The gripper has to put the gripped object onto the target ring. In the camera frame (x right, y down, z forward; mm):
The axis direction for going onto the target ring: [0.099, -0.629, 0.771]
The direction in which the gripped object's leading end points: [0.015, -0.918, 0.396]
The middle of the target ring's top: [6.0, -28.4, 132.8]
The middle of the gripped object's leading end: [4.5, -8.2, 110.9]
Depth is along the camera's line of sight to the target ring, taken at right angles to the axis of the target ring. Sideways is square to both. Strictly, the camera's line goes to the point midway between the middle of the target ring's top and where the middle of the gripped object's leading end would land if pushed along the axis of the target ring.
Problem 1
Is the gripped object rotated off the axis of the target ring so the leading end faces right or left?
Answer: Left
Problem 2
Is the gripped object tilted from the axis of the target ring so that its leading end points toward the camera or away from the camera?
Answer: Toward
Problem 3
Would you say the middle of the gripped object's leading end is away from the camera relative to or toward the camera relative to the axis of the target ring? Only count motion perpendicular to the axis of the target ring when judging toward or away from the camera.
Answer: Away
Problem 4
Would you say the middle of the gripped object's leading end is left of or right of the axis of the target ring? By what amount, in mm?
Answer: Right, 2 mm
